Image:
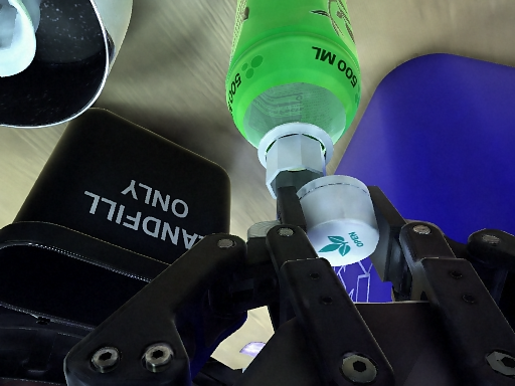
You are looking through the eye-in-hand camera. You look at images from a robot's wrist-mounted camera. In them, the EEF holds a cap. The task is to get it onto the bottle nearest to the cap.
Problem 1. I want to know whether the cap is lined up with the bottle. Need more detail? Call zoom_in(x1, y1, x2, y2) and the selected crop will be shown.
zoom_in(190, 80, 440, 330)
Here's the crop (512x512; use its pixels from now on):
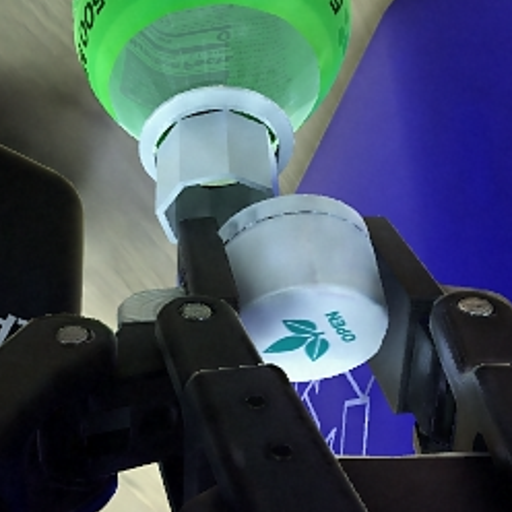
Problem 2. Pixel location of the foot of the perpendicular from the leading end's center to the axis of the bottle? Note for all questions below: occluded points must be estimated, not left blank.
(220, 243)
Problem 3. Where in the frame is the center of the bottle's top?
(219, 216)
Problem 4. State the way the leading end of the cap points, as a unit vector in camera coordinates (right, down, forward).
[-0.03, -0.75, 0.66]
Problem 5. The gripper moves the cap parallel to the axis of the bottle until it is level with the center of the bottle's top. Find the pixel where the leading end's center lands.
(285, 220)
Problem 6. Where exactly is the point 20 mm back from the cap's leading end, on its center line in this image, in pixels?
(304, 335)
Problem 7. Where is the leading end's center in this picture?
(288, 247)
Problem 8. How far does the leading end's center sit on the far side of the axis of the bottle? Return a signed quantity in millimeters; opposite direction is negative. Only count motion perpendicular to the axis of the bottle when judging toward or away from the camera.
3
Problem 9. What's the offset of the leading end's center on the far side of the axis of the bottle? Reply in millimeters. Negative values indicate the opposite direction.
3
